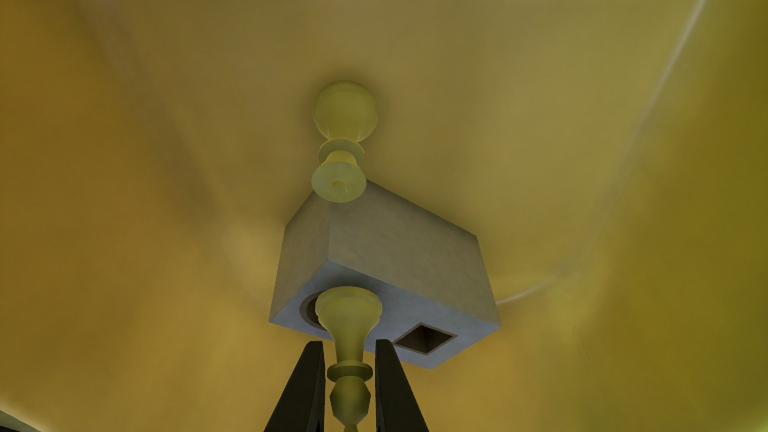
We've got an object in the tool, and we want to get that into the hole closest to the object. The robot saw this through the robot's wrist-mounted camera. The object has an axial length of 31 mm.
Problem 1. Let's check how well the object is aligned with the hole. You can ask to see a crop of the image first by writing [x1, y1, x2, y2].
[220, 182, 470, 432]
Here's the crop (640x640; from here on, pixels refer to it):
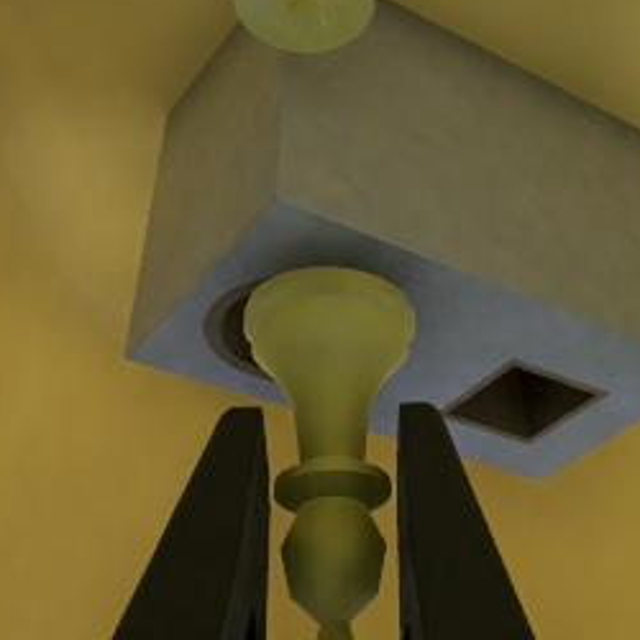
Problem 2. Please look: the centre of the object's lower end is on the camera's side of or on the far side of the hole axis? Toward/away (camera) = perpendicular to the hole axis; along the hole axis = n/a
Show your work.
Leading end at (330, 312), hole at (309, 333)
Gap along the axis ≈ 2.7 mm
Pushed straight in, it lands at (330, 289)
Its miss has a component of 44.6 px towards the camera
Scale that way ≈ 5.46 px/mm
Offset = 44.6 / 5.46 = 8.2 mm
Answer: camera's side
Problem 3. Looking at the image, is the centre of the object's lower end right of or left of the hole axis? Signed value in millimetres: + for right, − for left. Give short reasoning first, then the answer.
Leading end at (330, 312), hole at (309, 333)
Gap along the axis ≈ 2.7 mm
Pushed straight in, it lands at (330, 289)
Its miss has a component of 20.6 px right
Scale that way ≈ 9.75 px/mm
Offset = 20.6 / 9.75 = 2.1 mm
Answer: 2.1
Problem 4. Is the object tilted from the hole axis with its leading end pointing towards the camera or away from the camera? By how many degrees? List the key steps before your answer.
Leading end at (330, 312)
20 mm back along its center line: (327, 516)
If it were straight, that would be at (326, 515)
The difference has a component of 1.0 px away from the camera
At about 5.02 px/mm, that's 1.0 / 5.02 = 0.2 mm
Its back end leans asin(0.2 / 20) = 1° that way, so its leading end points towards the camera
Answer: 1 degree towards
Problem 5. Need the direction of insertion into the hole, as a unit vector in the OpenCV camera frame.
[-0.05, -0.70, 0.71]
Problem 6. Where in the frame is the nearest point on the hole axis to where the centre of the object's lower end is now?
(308, 356)
